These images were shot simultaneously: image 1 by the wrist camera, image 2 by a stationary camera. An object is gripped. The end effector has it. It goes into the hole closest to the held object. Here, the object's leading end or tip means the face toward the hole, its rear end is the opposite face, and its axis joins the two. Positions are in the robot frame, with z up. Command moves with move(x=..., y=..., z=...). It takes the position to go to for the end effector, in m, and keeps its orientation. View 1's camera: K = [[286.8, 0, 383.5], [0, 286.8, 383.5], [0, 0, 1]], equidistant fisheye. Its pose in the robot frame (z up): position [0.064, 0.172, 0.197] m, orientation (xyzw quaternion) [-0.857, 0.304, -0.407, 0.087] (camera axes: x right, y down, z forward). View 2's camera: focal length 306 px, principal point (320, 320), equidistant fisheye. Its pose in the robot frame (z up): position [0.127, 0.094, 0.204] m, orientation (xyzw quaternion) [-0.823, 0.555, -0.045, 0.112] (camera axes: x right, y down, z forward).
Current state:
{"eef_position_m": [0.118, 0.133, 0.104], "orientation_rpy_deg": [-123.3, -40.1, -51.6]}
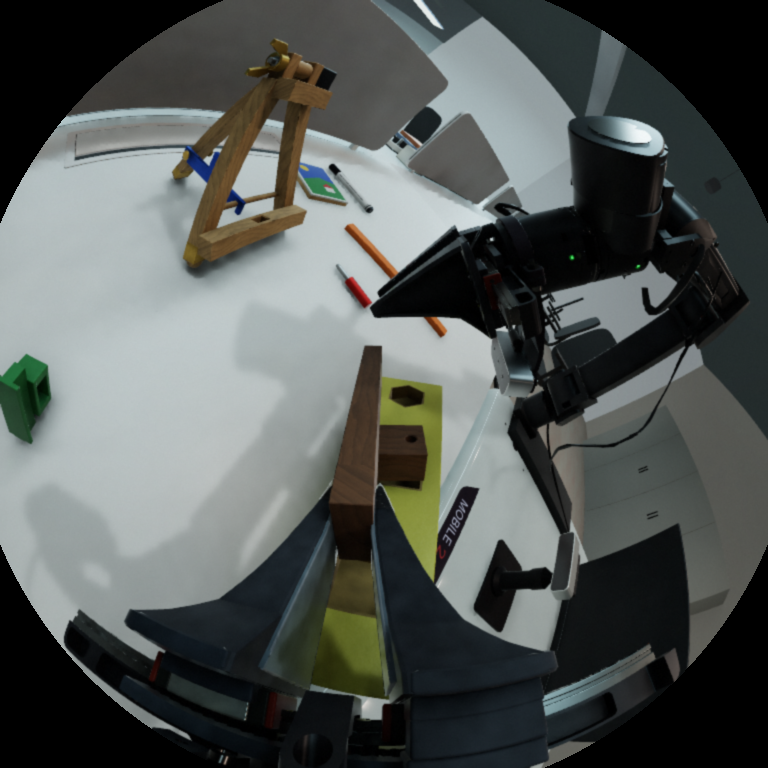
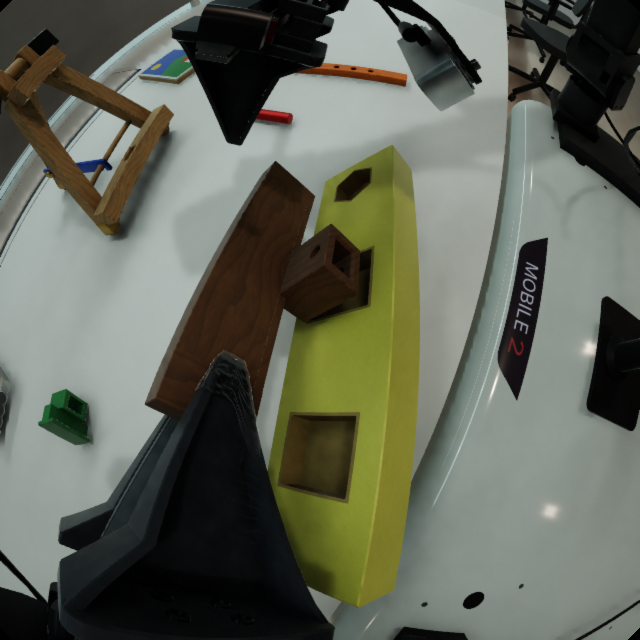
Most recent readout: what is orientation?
[-123.3, -40.1, -51.6]
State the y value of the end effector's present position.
0.133 m
